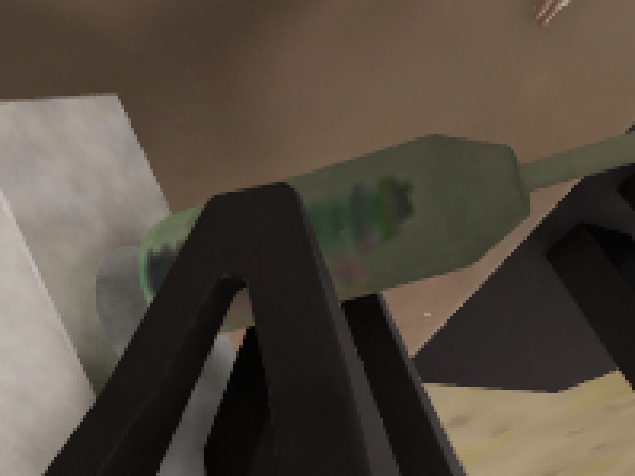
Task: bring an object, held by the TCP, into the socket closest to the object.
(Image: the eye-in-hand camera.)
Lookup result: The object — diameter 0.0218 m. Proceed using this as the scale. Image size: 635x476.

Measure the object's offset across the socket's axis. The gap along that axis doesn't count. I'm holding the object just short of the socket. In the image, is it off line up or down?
up
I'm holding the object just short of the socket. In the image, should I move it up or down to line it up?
down
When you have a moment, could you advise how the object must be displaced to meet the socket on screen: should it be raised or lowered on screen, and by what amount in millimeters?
Lowered, 2.9 mm
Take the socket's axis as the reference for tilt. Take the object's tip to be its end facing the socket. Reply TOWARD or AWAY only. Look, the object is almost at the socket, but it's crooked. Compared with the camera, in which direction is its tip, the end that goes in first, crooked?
TOWARD
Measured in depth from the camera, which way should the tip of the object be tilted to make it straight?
Away from the camera
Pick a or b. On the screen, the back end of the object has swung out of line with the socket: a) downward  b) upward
a
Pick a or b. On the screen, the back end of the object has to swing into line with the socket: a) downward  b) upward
b
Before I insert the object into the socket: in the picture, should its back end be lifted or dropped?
Lifted
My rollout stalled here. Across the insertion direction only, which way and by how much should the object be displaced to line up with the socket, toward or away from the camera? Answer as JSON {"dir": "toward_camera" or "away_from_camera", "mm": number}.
{"dir": "toward_camera", "mm": 3.2}
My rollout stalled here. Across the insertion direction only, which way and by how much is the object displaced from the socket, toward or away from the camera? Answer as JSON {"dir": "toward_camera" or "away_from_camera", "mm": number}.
{"dir": "away_from_camera", "mm": 3.2}
